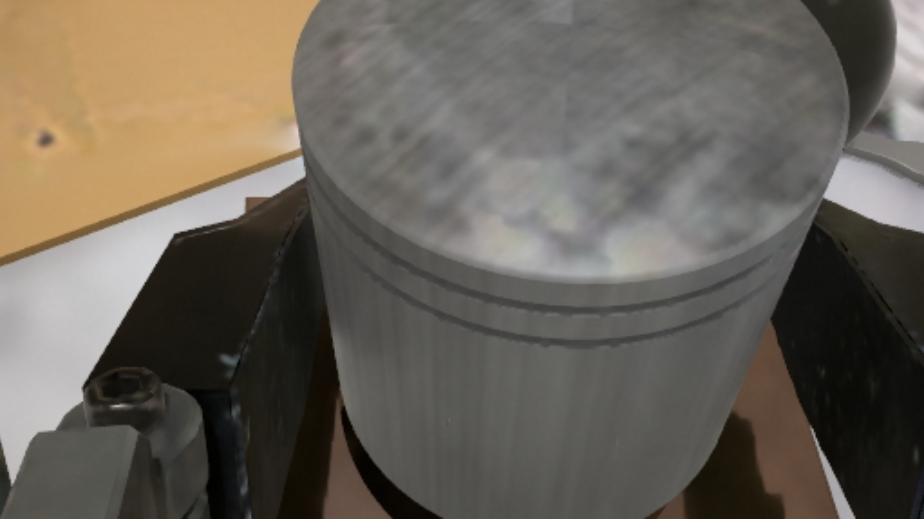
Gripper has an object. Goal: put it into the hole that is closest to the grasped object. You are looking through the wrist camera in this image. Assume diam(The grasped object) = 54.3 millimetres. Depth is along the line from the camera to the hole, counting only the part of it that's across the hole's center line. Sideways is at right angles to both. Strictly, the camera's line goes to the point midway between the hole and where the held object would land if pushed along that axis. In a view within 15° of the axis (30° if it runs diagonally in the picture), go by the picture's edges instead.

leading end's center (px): (533, 351)
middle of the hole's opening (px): (516, 393)
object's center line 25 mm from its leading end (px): (546, 239)
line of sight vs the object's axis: 32.3°
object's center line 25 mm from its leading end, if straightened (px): (573, 256)
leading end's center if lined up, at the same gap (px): (542, 335)
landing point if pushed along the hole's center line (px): (508, 408)

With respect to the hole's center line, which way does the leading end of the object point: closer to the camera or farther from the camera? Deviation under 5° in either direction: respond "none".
none

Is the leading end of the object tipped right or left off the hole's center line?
right

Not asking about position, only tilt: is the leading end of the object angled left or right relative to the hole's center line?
right

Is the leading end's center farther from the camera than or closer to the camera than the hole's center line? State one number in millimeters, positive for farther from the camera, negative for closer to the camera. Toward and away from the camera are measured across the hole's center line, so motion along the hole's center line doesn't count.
-2.9

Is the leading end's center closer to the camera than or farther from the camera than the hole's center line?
closer
